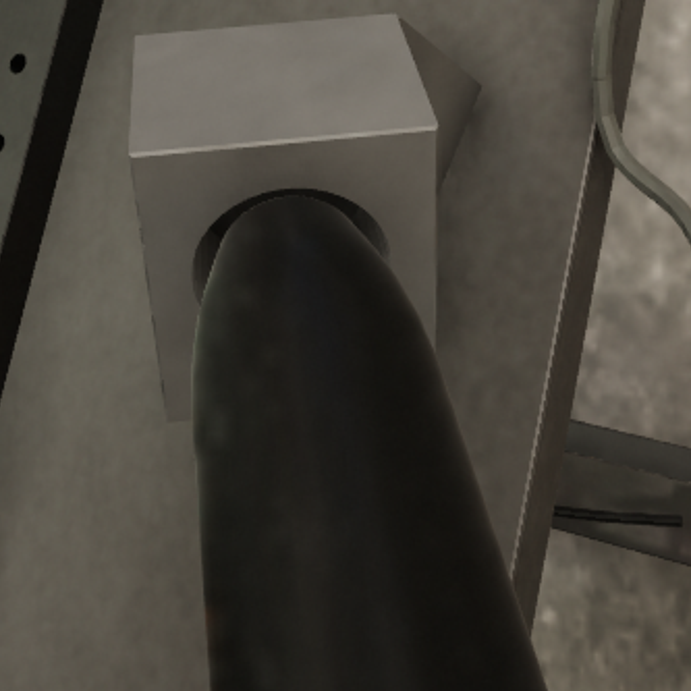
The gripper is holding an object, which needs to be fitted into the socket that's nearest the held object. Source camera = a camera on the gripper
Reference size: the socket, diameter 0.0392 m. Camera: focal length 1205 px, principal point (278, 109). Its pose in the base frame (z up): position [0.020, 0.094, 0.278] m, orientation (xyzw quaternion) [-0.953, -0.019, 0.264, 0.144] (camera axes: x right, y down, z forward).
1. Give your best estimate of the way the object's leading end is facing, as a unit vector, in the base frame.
[-0.50, 0.71, -0.49]
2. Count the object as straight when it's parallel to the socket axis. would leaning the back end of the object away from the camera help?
no
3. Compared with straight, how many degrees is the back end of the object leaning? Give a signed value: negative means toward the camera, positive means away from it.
+1.6°
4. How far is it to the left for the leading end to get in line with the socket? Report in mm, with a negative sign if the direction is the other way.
-0.1
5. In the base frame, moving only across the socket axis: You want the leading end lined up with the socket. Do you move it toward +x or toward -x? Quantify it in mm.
2.7 mm -x
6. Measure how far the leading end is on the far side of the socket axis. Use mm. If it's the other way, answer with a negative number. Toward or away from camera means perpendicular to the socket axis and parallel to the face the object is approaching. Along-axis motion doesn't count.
-14.9
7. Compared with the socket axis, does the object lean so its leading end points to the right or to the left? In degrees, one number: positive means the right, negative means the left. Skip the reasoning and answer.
-1.4
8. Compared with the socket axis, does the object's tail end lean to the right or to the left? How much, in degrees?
1.4 degrees right
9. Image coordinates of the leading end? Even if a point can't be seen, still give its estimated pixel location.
(288, 248)
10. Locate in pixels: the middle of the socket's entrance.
(292, 272)
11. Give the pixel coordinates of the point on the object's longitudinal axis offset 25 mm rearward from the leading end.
(305, 343)
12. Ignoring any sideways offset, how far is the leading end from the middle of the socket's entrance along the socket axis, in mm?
12.1 mm
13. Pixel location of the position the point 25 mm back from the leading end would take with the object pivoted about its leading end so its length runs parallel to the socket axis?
(301, 341)
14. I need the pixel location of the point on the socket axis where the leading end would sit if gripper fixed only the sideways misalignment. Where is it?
(298, 312)
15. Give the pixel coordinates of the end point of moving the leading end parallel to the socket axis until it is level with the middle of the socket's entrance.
(282, 210)
